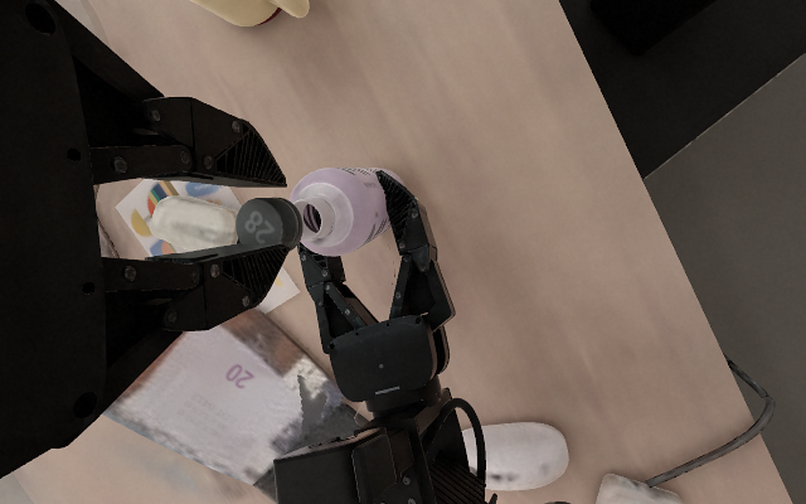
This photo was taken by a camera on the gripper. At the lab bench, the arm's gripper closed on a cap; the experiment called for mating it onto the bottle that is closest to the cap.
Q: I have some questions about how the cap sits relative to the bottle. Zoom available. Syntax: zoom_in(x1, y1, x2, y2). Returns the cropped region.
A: zoom_in(220, 170, 350, 300)
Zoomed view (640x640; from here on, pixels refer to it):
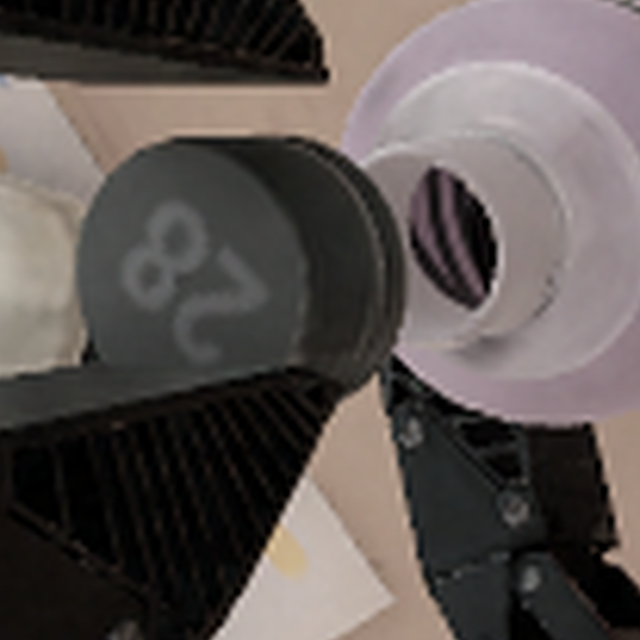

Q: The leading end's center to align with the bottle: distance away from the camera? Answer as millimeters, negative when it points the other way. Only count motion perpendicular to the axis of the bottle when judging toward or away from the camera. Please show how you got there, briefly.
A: Leading end at [291, 274], bottle at [414, 249]
Gap along the axis ≈ 20.5 mm
Pushed straight on, it lands at [380, 249]
Its miss has a component of 32.2 px away from the camera
Scale that way ≈ 7.43 px/mm
Offset = 32.2 / 7.43 = 4.3 mm
Answer: -4.3

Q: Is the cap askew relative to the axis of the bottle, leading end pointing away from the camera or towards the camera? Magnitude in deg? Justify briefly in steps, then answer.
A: Leading end at [291, 274]
10 mm back along its center line: [232, 278]
If it were straight, that would be at [240, 288]
The difference has a component of 5.4 px away from the camera
At about 8.33 px/mm, that's 5.4 / 8.33 = 0.6 mm
Its back end leans asin(0.6 / 10) = 3° that way, so its leading end points towards the camera
Answer: towards, 3°

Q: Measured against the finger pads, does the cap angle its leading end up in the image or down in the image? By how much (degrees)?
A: 0°
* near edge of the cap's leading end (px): [407, 240]
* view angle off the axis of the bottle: 28°
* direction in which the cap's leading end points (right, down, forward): [0.30, -0.11, 0.95]
